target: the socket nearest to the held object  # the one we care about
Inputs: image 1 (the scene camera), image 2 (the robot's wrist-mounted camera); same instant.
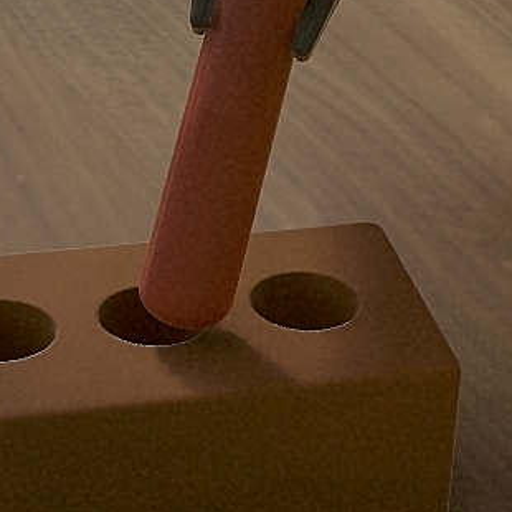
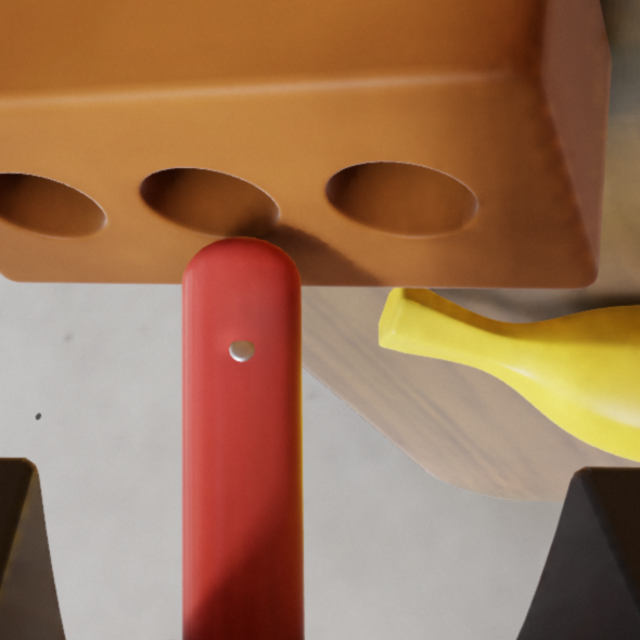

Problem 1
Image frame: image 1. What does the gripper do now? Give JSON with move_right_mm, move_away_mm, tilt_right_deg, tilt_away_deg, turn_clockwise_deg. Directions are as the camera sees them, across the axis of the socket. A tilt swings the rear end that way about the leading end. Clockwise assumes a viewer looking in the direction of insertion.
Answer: {"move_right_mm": -4.4, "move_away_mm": 5.6, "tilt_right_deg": -10, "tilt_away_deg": 1, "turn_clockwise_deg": 0}
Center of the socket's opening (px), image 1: (154,315)
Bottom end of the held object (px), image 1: (179,317)
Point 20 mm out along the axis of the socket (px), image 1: (158,218)
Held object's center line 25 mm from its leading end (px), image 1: (210,197)
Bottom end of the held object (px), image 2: (241,246)
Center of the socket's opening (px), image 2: (209,204)
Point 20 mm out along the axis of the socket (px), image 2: (182,335)
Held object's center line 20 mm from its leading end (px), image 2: (241,379)
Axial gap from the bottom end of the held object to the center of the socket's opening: 3.4 mm
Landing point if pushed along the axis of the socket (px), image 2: (245,226)
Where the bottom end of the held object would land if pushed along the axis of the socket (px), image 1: (179,333)
